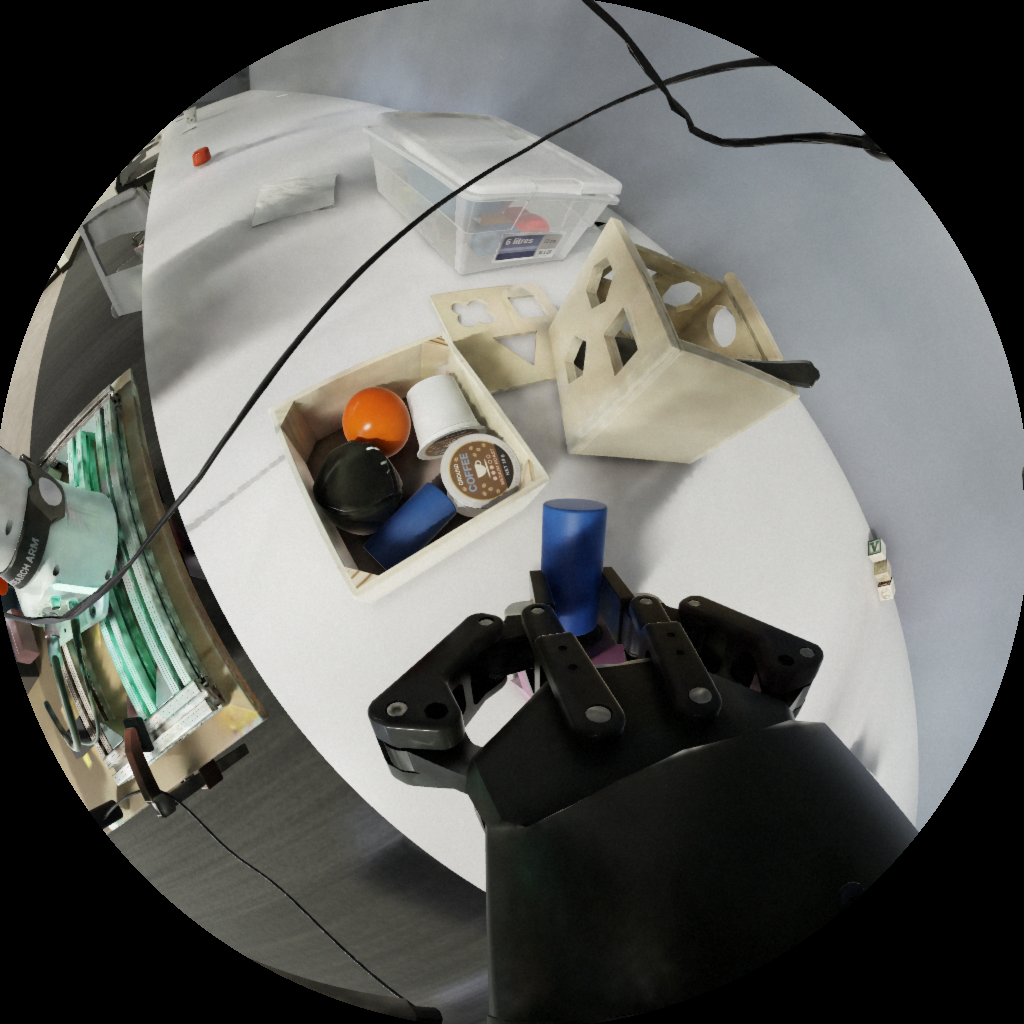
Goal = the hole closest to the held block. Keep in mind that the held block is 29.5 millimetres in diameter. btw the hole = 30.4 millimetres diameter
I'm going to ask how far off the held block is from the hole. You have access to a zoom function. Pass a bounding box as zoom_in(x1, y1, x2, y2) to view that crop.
zoom_in(410, 450, 650, 690)
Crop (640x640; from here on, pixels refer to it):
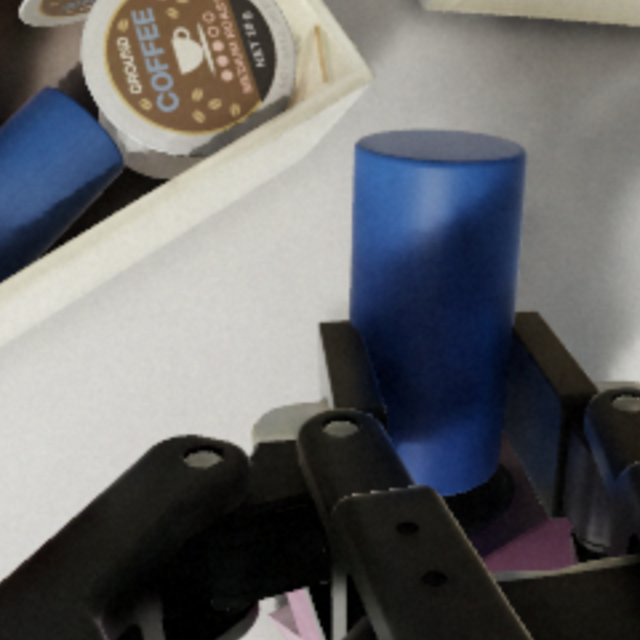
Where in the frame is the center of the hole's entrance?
(428, 499)
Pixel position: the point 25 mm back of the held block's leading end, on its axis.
(430, 336)
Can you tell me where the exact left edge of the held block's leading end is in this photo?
(343, 458)
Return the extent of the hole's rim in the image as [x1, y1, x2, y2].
[350, 457, 507, 546]
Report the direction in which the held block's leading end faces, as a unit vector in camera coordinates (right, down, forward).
[-0.01, 0.98, 0.22]
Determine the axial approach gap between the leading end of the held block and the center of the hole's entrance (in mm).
8
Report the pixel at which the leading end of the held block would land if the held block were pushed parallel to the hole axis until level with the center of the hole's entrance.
(429, 493)
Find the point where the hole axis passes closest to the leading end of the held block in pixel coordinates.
(420, 463)
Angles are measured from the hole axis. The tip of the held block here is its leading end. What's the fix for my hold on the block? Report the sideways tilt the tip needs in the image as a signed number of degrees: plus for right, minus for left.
15°
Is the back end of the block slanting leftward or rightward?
It slants rightward.
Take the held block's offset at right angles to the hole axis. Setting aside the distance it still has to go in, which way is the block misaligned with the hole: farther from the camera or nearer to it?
Farther
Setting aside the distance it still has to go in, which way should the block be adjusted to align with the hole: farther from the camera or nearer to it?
Nearer
